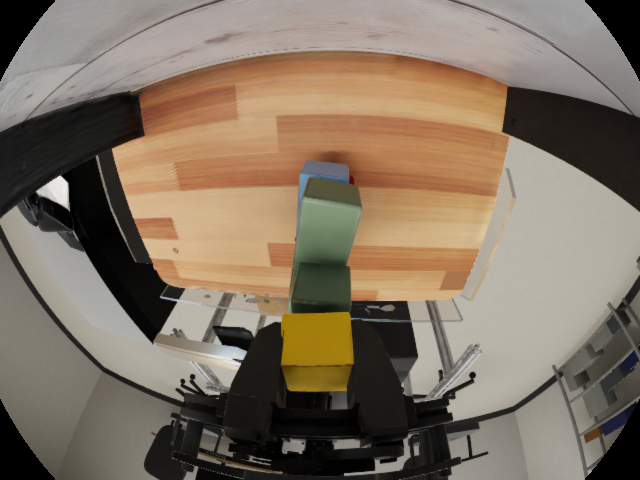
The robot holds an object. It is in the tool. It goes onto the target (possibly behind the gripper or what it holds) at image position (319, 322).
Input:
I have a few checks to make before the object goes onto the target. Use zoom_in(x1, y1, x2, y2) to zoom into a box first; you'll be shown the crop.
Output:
zoom_in(240, 260, 390, 410)
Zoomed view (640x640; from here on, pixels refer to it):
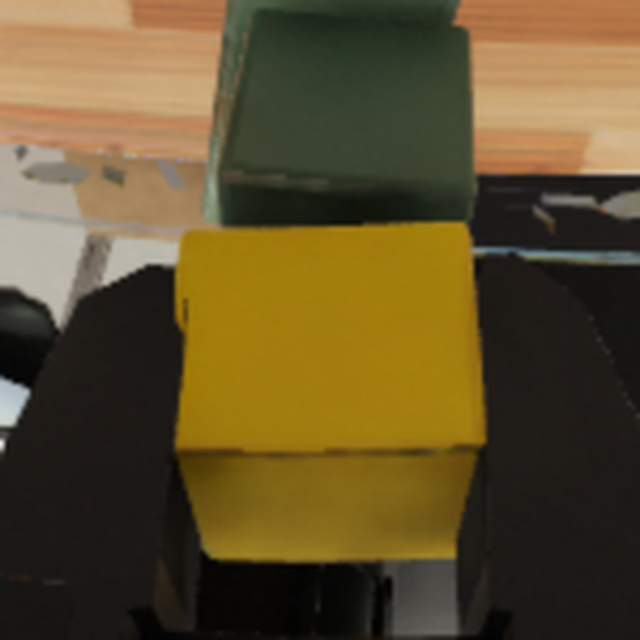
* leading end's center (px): (333, 302)
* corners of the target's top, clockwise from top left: (213, 171), (478, 194), (445, 342), (223, 322)
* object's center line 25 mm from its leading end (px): (329, 504)
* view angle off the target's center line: 54 deg
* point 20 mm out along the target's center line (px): (323, 414)
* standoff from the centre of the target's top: 6.5 mm
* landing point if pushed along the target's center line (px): (338, 256)
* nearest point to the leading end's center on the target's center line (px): (334, 311)
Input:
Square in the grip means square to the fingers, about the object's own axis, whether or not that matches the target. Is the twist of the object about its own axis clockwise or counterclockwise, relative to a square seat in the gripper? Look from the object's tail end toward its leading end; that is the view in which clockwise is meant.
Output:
counterclockwise
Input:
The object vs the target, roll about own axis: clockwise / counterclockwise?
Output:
counterclockwise
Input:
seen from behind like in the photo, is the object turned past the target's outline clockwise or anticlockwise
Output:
anticlockwise
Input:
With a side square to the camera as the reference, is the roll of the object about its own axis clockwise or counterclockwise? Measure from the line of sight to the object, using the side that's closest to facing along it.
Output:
counterclockwise
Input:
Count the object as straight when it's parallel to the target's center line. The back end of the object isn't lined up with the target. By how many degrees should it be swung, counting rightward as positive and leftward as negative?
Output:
-4°
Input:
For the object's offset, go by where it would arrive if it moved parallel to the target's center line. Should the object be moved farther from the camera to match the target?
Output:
Yes
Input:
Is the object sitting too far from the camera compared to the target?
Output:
No
